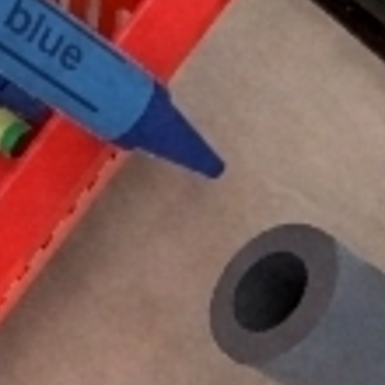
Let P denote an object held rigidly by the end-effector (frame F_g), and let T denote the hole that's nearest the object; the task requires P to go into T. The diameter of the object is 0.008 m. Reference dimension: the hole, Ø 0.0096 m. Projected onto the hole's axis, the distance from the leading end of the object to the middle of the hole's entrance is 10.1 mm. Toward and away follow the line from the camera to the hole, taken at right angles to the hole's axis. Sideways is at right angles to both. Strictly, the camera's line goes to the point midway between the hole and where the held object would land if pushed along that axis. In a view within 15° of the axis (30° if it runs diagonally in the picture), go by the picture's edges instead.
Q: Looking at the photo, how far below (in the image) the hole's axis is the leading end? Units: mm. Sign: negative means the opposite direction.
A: -7.7
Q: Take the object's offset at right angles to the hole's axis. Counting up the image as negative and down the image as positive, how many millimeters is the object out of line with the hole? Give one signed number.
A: -7.7 mm
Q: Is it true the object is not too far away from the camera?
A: No
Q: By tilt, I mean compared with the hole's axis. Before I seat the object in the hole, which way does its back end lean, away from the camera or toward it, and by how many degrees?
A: Toward the camera, by 3.3 degrees.
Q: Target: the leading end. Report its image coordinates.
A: (219, 171)
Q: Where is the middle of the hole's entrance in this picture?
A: (268, 290)
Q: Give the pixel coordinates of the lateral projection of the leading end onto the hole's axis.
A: (200, 248)
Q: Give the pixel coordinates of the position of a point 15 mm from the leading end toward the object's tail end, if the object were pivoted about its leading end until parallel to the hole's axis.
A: (113, 98)
